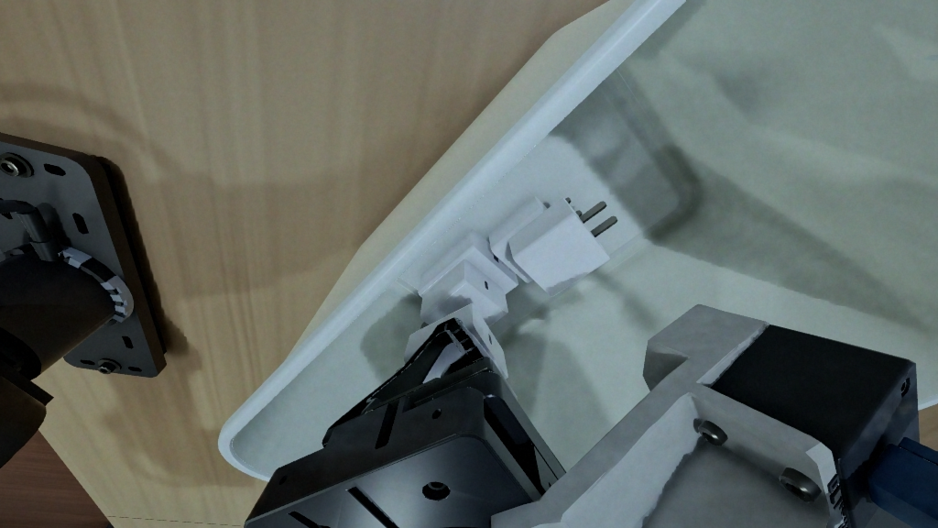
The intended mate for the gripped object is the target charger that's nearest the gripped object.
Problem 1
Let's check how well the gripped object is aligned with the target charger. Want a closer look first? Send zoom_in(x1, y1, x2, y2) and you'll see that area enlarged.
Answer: zoom_in(380, 240, 550, 410)
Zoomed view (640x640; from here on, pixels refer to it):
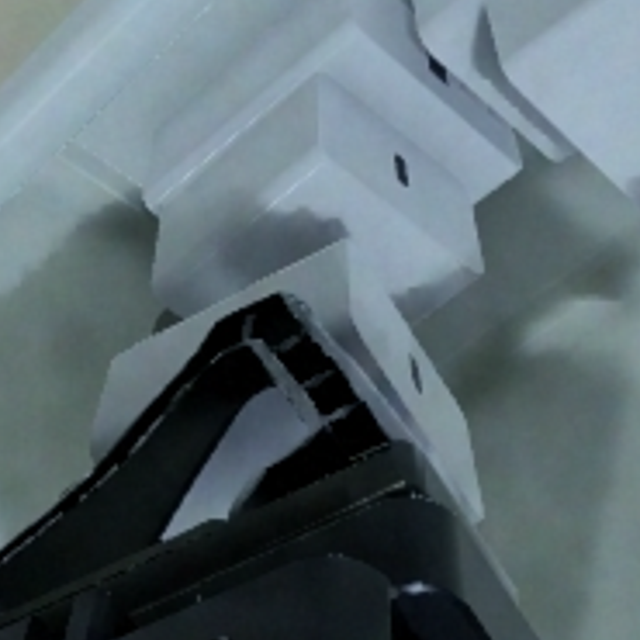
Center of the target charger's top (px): (317, 289)
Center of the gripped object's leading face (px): (292, 384)
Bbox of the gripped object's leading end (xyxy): [114, 231, 465, 522]
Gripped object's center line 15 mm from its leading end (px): (290, 443)
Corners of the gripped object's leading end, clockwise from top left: (114, 353), (349, 231), (465, 414), (240, 522)
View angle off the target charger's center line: 43 degrees
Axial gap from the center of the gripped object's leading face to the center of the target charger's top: 19.9 mm
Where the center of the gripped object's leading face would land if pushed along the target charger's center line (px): (292, 296)
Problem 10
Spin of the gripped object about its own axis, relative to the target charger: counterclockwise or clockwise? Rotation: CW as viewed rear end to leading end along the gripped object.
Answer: Clockwise
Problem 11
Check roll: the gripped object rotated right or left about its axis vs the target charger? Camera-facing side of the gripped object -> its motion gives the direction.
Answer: Right
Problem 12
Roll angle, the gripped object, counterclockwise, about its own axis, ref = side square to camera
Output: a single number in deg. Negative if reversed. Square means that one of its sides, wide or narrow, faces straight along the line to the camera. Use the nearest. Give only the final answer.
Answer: 32
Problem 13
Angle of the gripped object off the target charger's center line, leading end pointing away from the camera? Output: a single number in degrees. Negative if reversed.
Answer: 13
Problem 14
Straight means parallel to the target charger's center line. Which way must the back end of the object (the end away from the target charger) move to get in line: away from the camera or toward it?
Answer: Away from the camera
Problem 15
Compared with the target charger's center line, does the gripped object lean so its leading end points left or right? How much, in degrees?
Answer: Right, 1 degree
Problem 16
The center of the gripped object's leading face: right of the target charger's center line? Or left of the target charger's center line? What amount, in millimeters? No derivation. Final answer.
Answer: Left, 4.2 mm
